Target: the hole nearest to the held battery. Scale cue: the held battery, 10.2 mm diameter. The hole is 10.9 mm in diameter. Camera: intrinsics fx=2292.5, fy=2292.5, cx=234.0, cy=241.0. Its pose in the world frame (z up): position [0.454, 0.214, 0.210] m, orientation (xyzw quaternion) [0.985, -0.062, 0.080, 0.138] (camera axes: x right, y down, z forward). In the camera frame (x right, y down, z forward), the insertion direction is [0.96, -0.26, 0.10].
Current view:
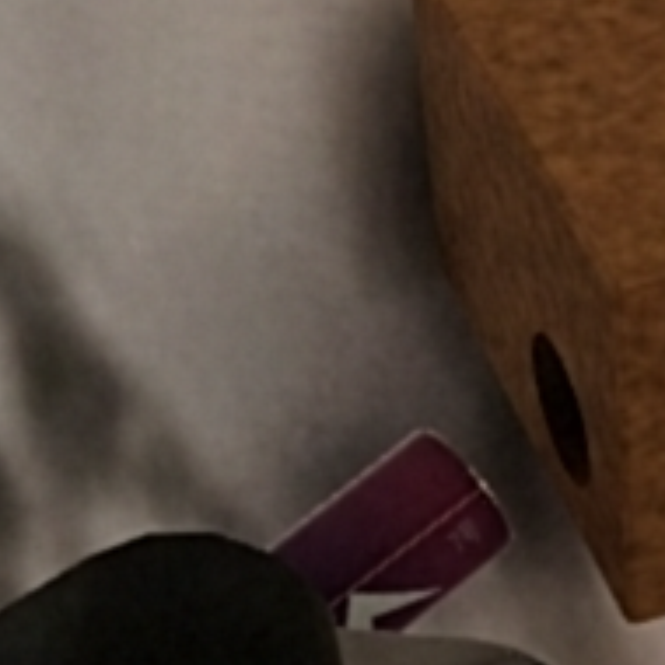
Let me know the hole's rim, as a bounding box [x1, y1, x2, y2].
[532, 332, 590, 489]
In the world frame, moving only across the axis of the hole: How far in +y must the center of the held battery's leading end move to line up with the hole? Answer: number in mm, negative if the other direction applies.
6
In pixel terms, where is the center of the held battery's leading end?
[473, 480]
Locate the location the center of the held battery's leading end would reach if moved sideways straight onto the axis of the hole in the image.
[481, 432]
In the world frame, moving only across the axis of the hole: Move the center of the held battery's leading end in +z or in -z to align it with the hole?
+z
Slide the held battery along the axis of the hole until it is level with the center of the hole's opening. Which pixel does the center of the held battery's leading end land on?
[547, 459]
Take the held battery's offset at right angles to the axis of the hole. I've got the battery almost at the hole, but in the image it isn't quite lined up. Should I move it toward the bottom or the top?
top
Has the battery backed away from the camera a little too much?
Yes
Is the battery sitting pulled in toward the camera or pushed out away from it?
Pushed out away from the camera, 8 mm.
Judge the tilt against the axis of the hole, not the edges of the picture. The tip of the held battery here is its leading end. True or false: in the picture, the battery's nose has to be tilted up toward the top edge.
False
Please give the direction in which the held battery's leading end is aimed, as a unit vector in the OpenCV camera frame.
[0.79, -0.60, 0.14]
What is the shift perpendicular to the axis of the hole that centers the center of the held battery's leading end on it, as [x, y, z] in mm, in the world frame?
[-0.7, 6.0, 6.3]
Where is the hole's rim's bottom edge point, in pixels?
[584, 489]
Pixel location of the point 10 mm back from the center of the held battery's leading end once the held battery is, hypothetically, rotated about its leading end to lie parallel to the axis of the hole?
[336, 519]
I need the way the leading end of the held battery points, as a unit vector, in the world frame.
[0.88, 0.46, -0.15]
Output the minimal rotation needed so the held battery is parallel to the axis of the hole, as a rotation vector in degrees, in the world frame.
[1, -9, -20]
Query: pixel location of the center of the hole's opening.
[560, 410]
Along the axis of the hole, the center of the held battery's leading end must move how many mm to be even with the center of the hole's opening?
6 mm
